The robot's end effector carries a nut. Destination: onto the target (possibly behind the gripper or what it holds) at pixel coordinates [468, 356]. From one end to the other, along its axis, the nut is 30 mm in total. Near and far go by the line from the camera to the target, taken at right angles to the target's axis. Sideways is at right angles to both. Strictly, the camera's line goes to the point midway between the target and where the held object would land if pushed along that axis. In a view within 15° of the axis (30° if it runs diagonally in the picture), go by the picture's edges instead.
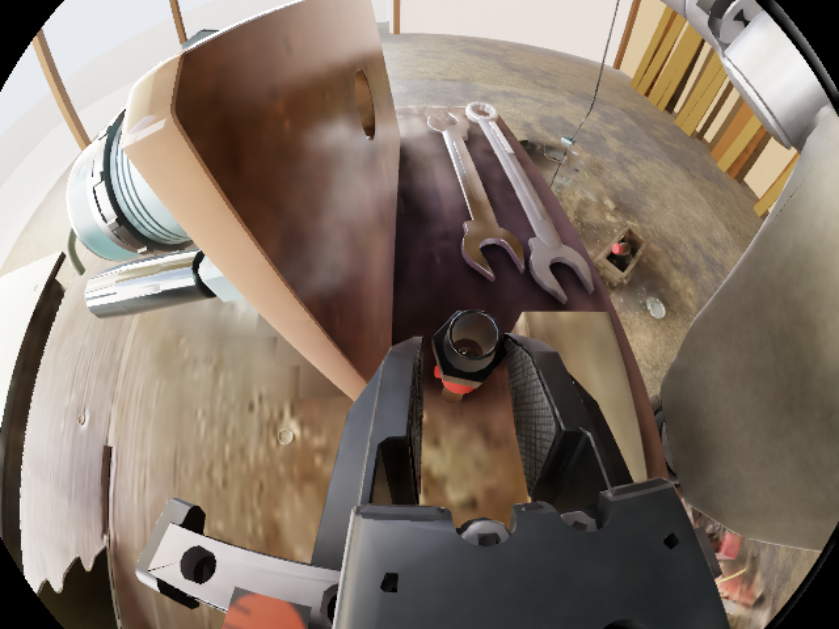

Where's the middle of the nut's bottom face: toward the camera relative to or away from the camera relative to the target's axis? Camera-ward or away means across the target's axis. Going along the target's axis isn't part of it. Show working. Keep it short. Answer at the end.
Lower end at [465, 355], target at [468, 356]
Gap along the axis ≈ 10.3 mm
Pushed straight on, it lands at [461, 366]
Its miss has a component of 12.0 px toward the camera
Scale that way ≈ 2.3 px/mm
Offset = 12.0 / 2.3 = 5.2 mm
Final answer: toward
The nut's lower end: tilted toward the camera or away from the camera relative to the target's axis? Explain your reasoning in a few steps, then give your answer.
Lower end at [465, 355]
30 mm back along its center line: [474, 333]
If it were straight, that would be at [482, 313]
The difference has a component of 20.5 px toward the camera
At about 3.05 px/mm, that's 20.5 / 3.05 = 6.7 mm
Its back end leans asin(6.7 / 30) = 13° that way, so its lower end points away from the camera
Final answer: away
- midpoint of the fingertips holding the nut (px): [468, 330]
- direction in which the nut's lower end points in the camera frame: [0.05, 0.32, 0.95]
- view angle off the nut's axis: 12 degrees
